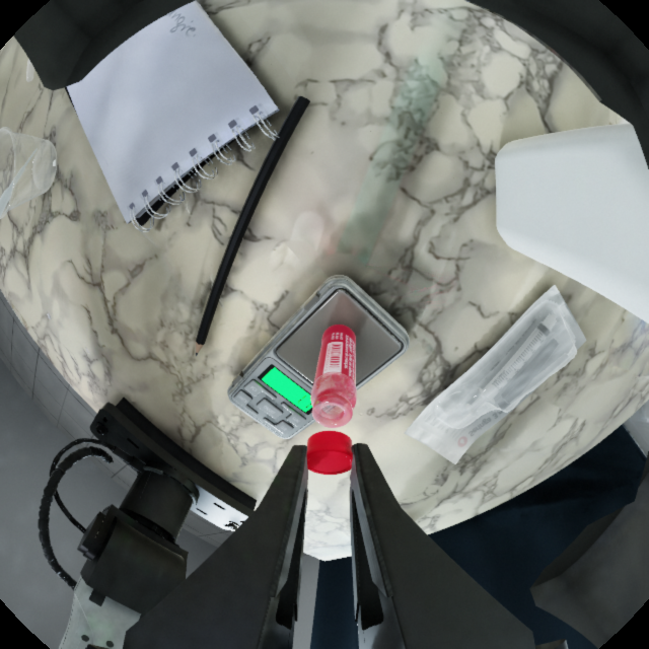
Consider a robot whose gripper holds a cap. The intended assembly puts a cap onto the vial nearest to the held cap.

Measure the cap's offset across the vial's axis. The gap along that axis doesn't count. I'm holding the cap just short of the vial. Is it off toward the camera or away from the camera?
It's off away from the camera.

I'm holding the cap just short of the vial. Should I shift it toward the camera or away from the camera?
I should shift it toward the camera.

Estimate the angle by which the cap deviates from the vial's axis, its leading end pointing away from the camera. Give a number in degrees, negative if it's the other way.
-8

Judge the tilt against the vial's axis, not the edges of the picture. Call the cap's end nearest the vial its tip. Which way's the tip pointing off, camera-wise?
Toward the camera.

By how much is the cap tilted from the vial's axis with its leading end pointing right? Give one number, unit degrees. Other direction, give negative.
-4

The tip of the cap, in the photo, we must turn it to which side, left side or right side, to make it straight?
right

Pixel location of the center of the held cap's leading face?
[329, 442]

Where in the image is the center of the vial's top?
[332, 415]

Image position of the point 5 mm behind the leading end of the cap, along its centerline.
[329, 454]

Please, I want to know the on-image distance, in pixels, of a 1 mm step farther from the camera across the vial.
1.9

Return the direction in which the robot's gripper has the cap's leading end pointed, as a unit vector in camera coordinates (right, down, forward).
[0.02, -0.56, 0.83]

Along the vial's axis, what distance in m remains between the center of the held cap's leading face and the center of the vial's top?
0.0114 m

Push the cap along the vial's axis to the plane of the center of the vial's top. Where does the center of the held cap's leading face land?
[331, 420]
